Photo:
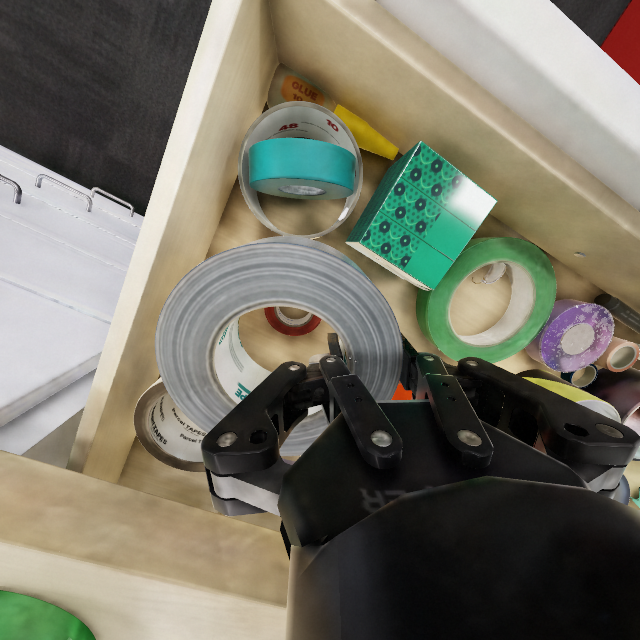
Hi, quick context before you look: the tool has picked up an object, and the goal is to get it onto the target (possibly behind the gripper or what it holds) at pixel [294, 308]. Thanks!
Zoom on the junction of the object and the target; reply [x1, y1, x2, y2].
[160, 190, 410, 440]
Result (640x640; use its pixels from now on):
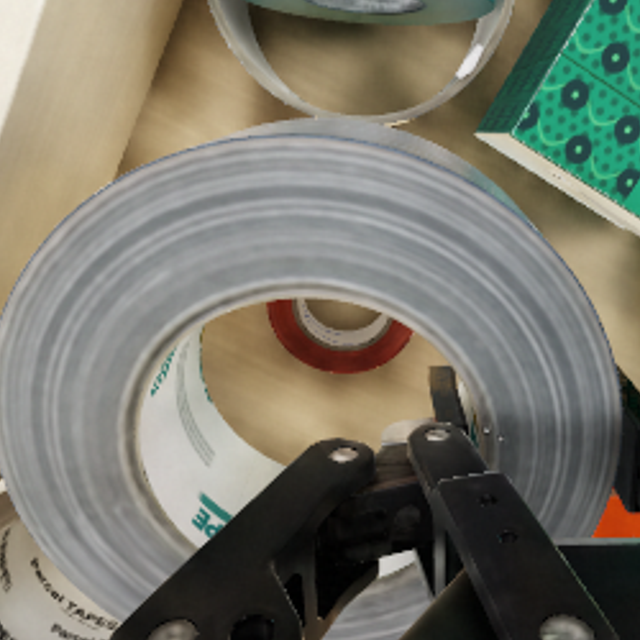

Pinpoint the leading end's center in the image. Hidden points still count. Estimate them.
(332, 366)

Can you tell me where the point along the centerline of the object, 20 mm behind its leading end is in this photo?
(324, 398)

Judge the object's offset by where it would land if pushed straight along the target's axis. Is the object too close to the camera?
No.

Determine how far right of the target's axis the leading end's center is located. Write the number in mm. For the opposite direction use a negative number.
0

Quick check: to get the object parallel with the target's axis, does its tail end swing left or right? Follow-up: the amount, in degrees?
1.6 degrees right

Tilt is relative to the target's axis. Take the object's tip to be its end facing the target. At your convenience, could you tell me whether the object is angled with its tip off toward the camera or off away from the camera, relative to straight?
Toward

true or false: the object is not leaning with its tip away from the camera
true

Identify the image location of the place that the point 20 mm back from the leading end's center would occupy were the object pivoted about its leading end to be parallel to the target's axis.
(327, 393)

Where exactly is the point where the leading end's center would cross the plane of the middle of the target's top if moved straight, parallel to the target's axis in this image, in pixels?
(338, 327)

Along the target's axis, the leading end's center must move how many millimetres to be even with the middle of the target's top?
Can't tell exactly at this size: probably 22 to 46 mm. A closer look would settle it.

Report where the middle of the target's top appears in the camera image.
(344, 304)
